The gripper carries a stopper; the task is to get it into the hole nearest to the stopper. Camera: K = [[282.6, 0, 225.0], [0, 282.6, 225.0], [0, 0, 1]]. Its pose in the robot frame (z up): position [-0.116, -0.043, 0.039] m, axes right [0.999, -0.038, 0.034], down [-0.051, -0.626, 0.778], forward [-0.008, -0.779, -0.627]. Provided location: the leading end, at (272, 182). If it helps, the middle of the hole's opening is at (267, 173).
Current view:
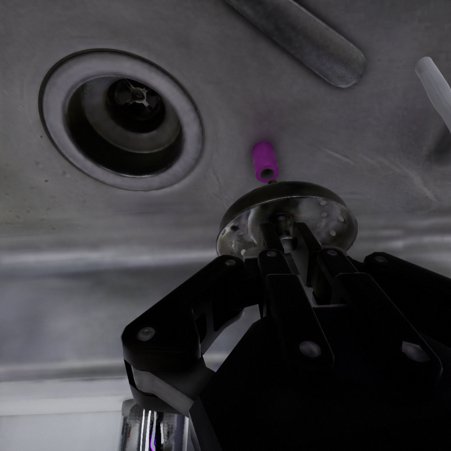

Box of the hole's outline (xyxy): [261, 169, 273, 178]
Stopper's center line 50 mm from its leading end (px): (284, 242)
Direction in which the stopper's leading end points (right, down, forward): [-0.04, -0.78, 0.63]

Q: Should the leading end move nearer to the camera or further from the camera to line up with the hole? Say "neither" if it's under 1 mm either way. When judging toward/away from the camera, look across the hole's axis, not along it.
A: Further

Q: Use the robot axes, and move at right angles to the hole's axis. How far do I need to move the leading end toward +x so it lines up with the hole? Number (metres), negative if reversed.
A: -0.0014

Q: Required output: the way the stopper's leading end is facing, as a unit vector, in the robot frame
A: [0.00, 0.00, -1.00]

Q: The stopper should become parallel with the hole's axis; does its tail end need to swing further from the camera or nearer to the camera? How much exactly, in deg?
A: 0 degrees

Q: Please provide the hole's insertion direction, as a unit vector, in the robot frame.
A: [0.00, 0.00, -1.00]

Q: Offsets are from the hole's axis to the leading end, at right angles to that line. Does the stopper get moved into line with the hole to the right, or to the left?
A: left

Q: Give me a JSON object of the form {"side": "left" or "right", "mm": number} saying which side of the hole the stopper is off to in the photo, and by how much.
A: {"side": "right", "mm": 2.3}
